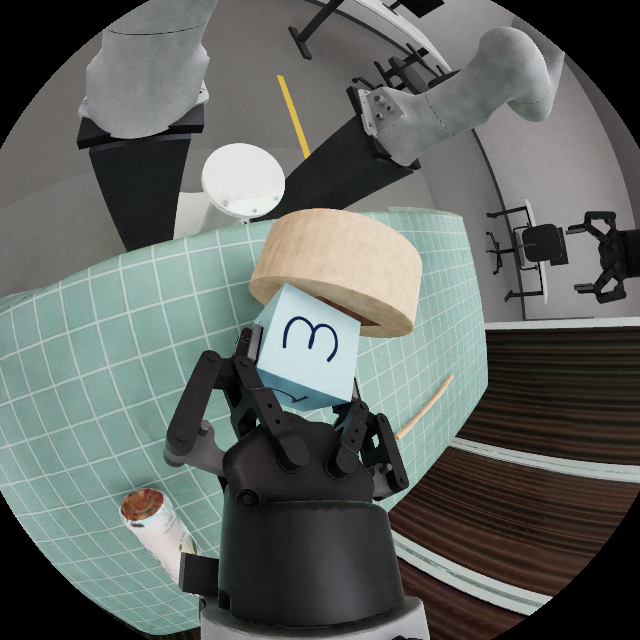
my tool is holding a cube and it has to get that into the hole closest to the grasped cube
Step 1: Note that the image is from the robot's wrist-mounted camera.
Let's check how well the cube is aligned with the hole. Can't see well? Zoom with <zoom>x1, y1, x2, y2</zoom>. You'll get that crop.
<zoom>220, 210, 510, 500</zoom>
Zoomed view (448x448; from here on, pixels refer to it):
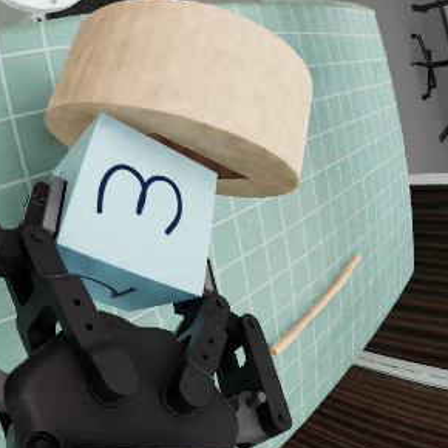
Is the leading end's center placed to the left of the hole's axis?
Yes
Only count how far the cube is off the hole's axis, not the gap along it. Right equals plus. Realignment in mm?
20.1 mm
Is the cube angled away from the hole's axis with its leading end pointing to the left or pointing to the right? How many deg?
2 degrees left
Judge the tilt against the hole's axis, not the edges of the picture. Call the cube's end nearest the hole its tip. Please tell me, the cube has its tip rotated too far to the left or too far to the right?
Too far to the left.
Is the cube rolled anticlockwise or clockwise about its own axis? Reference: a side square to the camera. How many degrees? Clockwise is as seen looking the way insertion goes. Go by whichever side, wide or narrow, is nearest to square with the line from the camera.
21 degrees clockwise
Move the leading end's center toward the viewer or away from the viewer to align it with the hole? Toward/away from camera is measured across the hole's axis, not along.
Away
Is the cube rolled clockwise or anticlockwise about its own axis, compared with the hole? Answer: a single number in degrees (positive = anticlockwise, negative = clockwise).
8
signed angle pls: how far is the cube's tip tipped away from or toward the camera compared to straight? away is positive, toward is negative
+21°
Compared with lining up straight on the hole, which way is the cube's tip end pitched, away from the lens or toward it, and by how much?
Away from the lens, 21°
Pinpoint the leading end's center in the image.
(129, 171)
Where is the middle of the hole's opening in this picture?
(168, 161)
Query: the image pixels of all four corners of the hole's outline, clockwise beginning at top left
(93, 145), (154, 132), (249, 178), (177, 180)
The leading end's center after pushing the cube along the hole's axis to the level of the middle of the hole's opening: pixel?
(136, 145)
